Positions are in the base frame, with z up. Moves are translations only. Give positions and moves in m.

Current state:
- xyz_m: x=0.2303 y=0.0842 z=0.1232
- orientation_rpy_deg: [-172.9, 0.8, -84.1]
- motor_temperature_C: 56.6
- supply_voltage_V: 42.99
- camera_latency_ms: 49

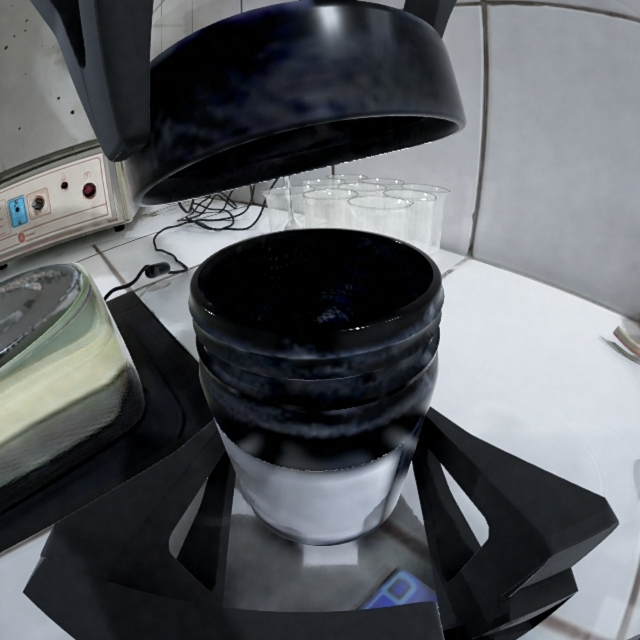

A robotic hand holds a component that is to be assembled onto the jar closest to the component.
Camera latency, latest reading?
49 ms
